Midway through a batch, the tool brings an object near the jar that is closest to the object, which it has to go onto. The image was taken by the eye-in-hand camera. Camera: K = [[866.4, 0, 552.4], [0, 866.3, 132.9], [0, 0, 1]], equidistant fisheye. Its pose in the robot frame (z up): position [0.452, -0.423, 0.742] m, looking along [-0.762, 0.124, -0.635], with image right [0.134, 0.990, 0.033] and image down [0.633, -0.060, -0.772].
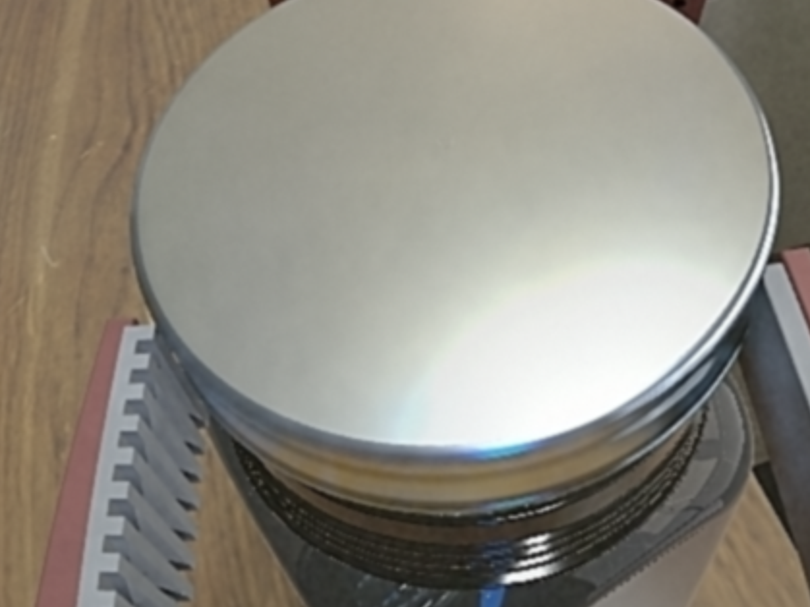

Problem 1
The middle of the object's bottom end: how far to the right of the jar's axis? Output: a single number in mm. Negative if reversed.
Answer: 0.3
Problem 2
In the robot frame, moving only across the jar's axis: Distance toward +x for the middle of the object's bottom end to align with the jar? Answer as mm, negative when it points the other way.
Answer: -0.3
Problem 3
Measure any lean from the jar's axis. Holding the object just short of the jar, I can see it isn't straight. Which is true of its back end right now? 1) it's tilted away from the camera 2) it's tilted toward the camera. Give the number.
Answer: 2
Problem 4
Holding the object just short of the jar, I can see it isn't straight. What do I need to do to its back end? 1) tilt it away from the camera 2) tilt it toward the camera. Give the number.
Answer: 1
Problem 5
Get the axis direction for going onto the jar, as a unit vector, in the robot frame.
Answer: [0.00, 0.00, -1.00]
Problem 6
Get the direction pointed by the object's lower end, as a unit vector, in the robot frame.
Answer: [-0.12, 0.05, -0.99]
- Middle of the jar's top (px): (460, 289)
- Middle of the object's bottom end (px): (457, 224)
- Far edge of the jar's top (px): (450, 126)
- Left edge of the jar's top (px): (208, 300)
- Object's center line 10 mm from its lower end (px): (451, 176)
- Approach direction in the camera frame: [-0.03, 0.77, 0.63]
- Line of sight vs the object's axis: 38°
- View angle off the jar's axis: 40°
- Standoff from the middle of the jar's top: 14.0 mm
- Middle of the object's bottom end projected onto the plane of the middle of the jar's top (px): (462, 290)
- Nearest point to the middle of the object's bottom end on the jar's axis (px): (455, 223)
